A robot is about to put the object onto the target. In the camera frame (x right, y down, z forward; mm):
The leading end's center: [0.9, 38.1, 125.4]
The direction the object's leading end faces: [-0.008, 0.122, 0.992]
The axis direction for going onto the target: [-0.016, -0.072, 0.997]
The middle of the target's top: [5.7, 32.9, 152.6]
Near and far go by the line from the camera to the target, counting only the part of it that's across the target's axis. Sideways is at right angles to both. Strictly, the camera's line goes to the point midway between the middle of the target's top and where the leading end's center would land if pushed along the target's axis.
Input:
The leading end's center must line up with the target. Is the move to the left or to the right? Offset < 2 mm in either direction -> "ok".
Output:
right

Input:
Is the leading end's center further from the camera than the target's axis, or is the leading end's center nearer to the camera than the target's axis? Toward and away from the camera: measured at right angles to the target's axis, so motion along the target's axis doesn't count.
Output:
further

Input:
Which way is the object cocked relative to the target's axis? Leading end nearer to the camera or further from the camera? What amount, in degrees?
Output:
further, 11 deg
